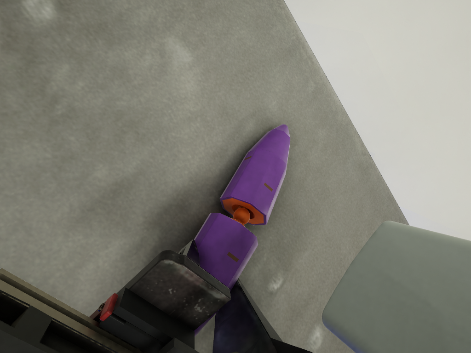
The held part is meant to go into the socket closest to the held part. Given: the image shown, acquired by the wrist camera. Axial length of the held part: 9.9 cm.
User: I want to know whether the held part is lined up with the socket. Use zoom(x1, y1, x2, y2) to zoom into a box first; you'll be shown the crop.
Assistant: zoom(180, 150, 280, 250)
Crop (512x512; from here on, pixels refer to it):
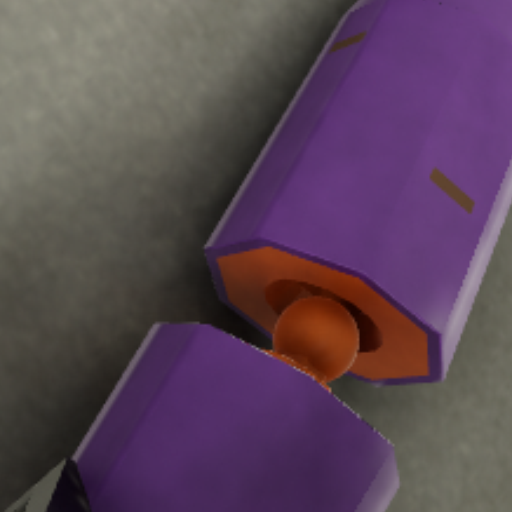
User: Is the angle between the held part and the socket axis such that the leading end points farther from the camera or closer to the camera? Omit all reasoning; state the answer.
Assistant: closer
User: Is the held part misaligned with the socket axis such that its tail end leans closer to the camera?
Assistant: no
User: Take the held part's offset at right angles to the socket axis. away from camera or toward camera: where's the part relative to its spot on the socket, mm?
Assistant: toward camera, 6.9 mm
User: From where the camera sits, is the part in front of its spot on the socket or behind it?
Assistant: in front
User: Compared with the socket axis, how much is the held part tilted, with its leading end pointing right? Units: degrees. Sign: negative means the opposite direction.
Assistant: +5
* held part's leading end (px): [337, 305]
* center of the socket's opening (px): [323, 316]
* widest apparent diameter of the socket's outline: 125 px
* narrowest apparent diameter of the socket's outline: 47 px
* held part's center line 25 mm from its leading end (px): [236, 471]
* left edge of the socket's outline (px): [267, 288]
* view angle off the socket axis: 68°
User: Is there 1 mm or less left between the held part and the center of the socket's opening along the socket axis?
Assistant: yes
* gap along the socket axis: 0.6 mm
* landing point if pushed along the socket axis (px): [338, 301]
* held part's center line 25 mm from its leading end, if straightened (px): [252, 477]
